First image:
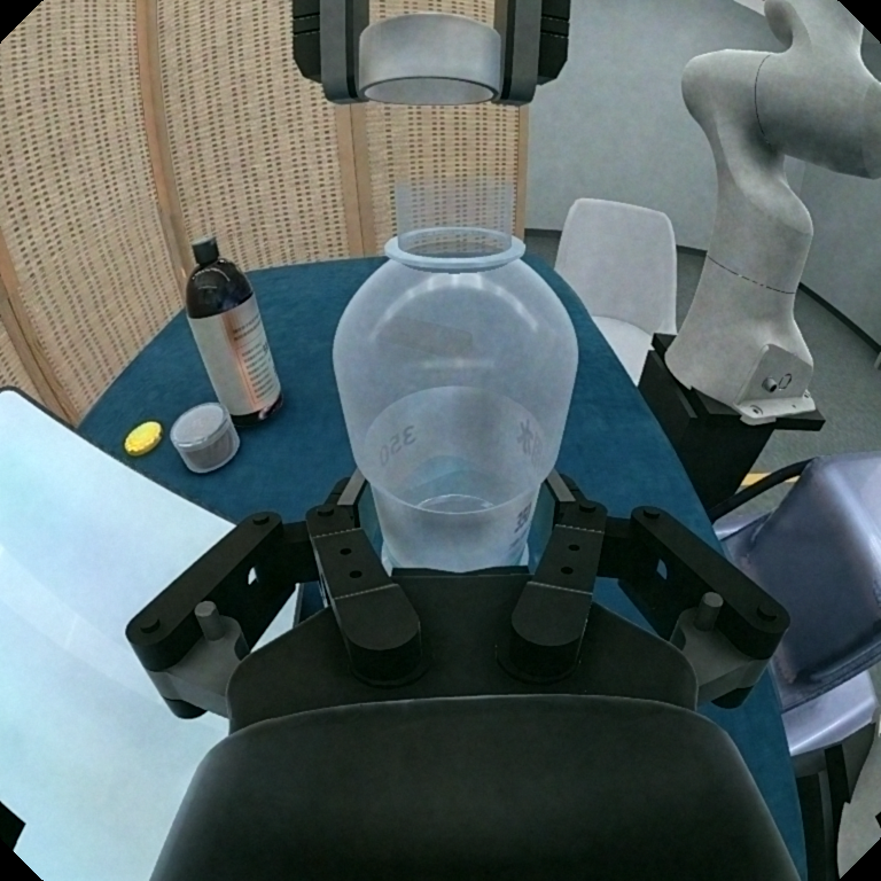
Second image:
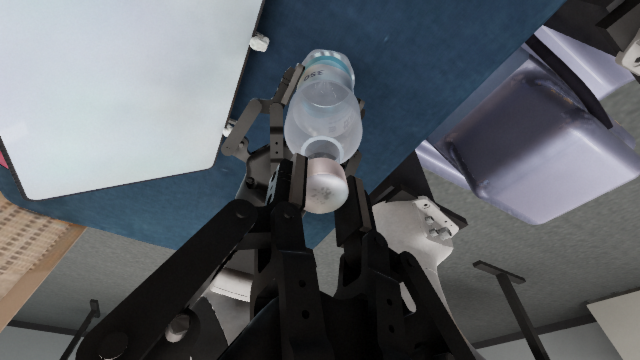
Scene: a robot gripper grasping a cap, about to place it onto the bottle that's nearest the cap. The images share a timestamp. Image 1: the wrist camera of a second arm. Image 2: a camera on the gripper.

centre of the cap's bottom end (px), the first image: (428, 93)
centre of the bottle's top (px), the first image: (454, 241)
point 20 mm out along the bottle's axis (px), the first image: (453, 153)
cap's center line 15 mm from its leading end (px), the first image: (430, 35)
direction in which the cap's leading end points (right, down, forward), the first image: [-0.02, 0.82, 0.58]
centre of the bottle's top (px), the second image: (322, 154)
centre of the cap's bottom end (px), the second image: (319, 178)
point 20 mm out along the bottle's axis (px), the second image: (321, 173)
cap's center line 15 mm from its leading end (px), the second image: (321, 195)
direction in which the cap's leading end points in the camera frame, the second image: [-0.07, -0.63, 0.78]
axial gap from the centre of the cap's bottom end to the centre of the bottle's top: 34.3 mm
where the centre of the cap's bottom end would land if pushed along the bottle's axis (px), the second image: (321, 144)
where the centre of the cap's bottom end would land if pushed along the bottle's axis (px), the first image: (433, 234)
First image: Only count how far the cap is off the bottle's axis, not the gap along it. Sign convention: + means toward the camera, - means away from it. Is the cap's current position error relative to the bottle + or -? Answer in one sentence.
The error is -.
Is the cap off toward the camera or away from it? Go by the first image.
away
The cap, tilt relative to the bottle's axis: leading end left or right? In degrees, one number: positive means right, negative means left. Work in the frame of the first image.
-2.7
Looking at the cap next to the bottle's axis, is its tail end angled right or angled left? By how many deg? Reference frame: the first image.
right, 2.7°
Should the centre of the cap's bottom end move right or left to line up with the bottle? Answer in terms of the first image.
right
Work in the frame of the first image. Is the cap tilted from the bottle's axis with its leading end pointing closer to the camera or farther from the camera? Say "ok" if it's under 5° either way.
closer
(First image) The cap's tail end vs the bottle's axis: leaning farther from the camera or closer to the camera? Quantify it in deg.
farther, 7.7°
